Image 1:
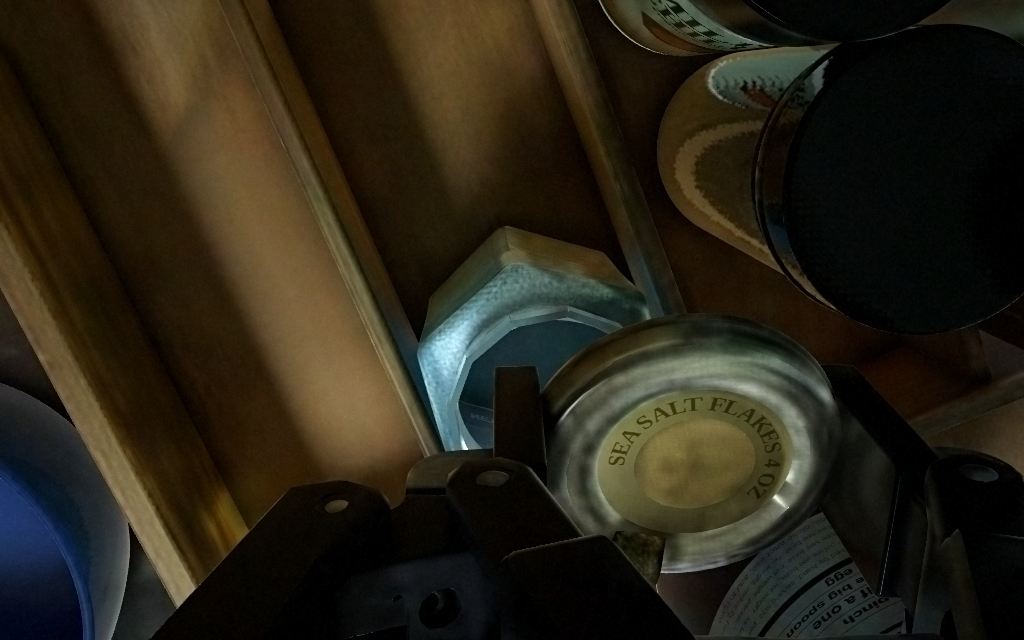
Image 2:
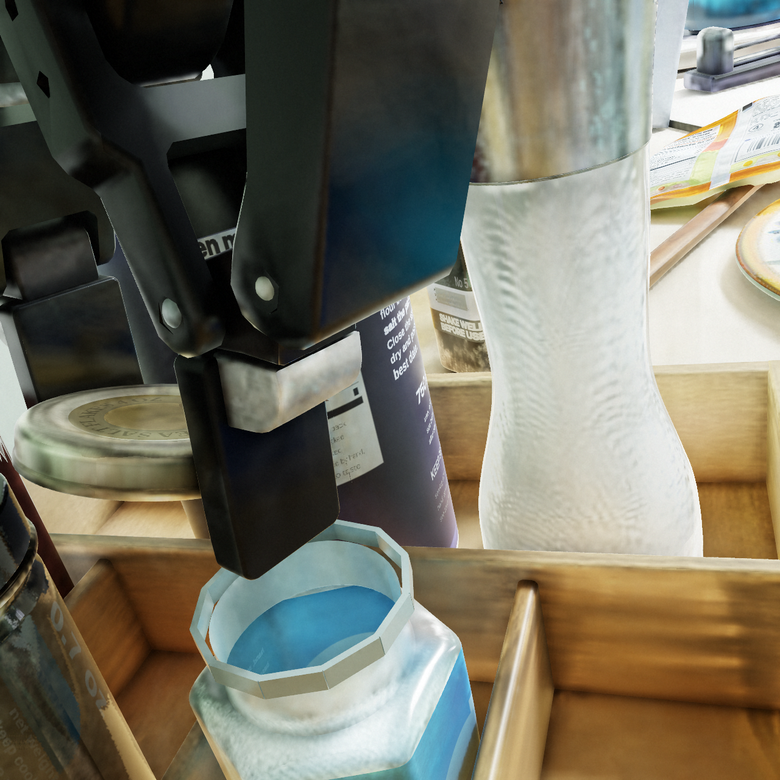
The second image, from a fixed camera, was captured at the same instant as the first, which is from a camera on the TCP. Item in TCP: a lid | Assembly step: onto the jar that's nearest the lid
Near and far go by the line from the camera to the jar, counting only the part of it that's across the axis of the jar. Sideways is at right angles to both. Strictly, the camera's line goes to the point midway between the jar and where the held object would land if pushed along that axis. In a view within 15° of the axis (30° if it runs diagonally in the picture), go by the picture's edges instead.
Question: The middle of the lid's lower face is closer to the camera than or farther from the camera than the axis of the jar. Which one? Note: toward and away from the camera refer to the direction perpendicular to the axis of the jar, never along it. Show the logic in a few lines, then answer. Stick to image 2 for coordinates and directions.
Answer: Image 2: leading end at x=167, y=452, jar at x=301, y=590
Image 1: leading end at x=679, y=439, jar at x=557, y=418
Let g be the gap along the axis, d the offset away from image 2's camera, and s the offset to the right in image 2
s ≈ -14.0 mm
In image 2 it looks 31.0 mm out along the axis: 0.78 g + 0.63 d + 0.04 s = 31.0
In image 1 it looks 17.6 mm across the axis (right is positive): 0.67 d - 0.74 s = 17.6
Solving: g = 31.7 mm, d = 10.8 mm
Answer: farther
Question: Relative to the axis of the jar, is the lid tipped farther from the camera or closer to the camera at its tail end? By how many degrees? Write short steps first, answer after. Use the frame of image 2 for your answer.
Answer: If it were straight, the lid would be seen about 63° from end-on
It's seen about 73° from end-on
Its tail end leans 73 - 63 = 10° farther from the camera, so its leading end points closer to the camera
Answer: farther, 10°
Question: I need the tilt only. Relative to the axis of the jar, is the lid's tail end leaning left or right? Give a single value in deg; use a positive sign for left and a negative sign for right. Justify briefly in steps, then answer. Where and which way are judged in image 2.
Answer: Leading end at x=167, y=452
10 mm back along its center line: x=166, y=397
If it were straight, that would be at x=148, y=404
The difference has a component of 19.4 px right
At about 5.95 px/mm, that's 19.4 / 5.95 = 3.3 mm
Its tail end leans asin(3.3 / 10) = 19° that way, so its leading end points left
Answer: -19
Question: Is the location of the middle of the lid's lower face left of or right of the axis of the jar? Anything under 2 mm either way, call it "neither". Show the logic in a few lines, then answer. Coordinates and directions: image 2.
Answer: Leading end at x=167, y=452, jar at x=301, y=590
Gap along the axis ≈ 31.9 mm
Pushed straight on, it lands at x=220, y=586
Its miss has a component of 74.7 px left
Scale that way ≈ 5.33 px/mm
Offset = 74.7 / 5.33 = 14.0 mm
Answer: left
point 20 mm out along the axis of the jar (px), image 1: x=570, y=455
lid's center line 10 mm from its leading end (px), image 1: x=691, y=483
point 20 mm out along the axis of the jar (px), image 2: x=272, y=506
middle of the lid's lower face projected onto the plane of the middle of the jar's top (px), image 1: x=641, y=382
